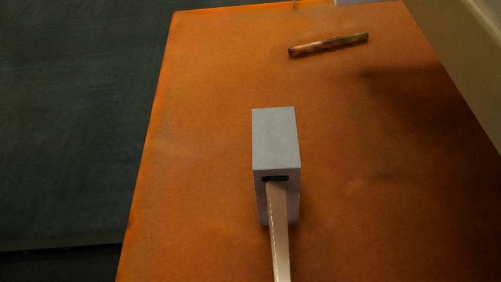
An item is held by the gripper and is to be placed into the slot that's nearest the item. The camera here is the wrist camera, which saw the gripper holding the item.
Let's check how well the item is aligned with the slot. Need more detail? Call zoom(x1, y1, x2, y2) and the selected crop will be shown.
zoom(220, 160, 320, 260)
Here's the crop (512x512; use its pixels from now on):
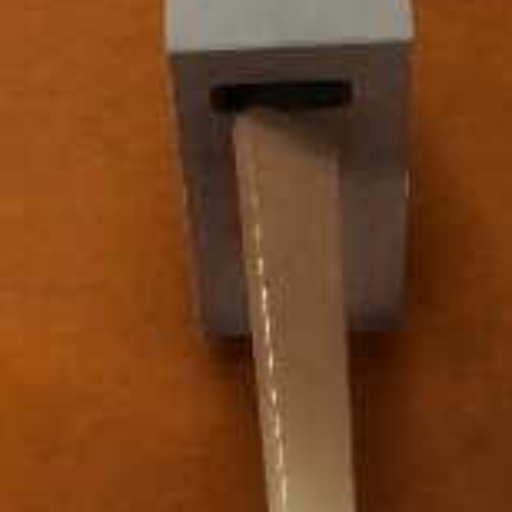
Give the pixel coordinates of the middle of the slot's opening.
(281,96)
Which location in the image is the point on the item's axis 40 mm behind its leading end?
(306,421)
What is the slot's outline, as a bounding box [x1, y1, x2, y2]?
[220, 81, 340, 110]
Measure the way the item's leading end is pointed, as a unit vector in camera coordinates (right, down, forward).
[0.00, -0.60, 0.80]
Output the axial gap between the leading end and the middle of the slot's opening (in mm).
3.2 mm
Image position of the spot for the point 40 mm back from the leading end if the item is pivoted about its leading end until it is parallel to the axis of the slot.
(304,467)
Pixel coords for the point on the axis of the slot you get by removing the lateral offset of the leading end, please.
(282,120)
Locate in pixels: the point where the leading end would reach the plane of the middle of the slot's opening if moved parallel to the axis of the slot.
(282,97)
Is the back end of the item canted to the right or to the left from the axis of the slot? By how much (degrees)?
Right, 1°
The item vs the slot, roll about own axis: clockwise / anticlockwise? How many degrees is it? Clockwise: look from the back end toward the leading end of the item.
Clockwise, 28°
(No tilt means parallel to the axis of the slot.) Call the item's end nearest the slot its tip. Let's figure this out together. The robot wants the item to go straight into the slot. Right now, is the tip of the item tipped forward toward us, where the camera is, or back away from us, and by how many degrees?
Back away from us, 12 degrees.
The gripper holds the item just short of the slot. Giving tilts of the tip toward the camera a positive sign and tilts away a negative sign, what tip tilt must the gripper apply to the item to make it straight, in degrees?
+12°
